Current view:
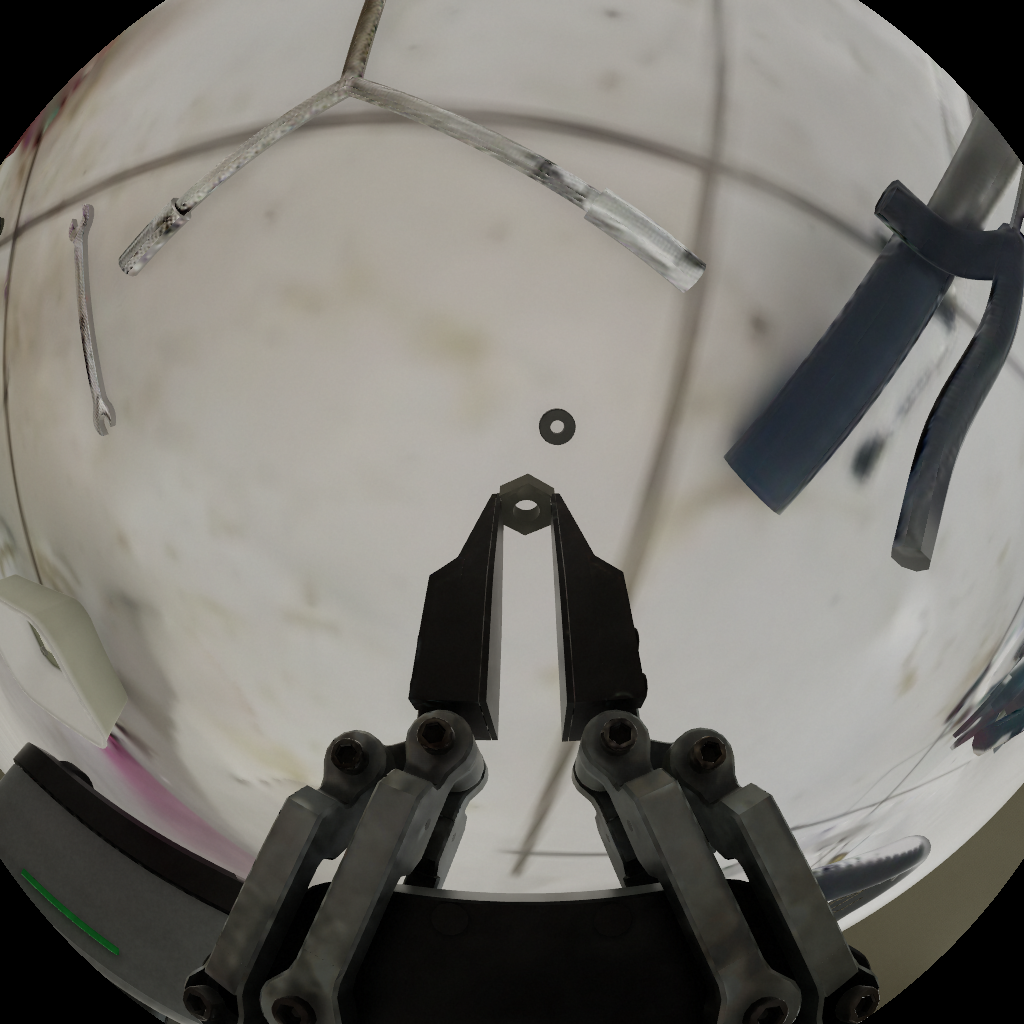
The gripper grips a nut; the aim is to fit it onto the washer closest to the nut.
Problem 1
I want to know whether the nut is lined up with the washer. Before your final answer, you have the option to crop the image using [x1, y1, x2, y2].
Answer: [430, 360, 620, 550]
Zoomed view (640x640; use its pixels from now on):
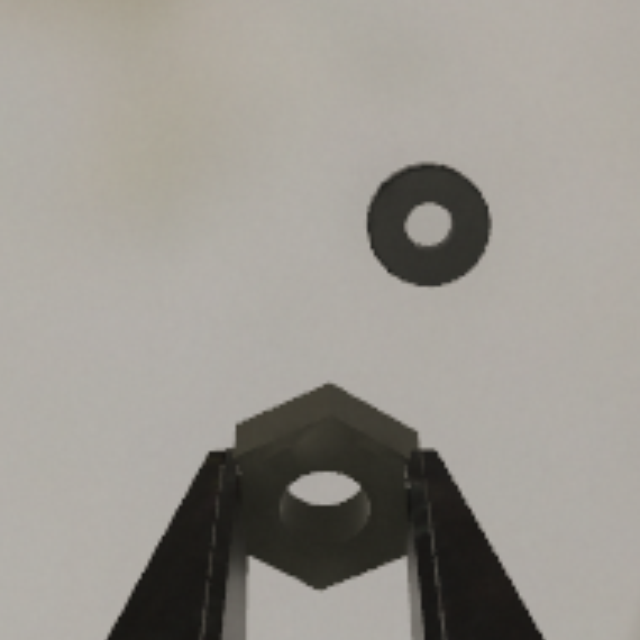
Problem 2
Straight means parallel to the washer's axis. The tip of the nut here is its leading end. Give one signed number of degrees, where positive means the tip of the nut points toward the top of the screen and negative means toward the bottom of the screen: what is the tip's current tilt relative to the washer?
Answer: 14
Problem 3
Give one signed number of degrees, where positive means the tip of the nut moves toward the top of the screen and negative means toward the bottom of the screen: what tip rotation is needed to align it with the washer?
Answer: -14
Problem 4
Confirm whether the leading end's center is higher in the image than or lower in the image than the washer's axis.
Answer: Lower
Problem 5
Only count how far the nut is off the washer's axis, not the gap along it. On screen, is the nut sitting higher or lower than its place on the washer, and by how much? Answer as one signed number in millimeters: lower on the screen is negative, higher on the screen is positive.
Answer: -12.5 mm
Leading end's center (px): (324, 466)
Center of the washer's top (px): (429, 227)
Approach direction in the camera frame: [0.02, -0.35, 0.94]
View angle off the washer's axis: 10°
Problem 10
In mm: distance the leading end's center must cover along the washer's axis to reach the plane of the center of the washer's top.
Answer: Unclear when looking along the axis: probably 37 to 53 mm. A look from the side would help.
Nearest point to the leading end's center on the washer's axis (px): (471, 312)
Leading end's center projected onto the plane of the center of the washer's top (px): (321, 342)
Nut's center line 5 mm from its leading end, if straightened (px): (324, 487)
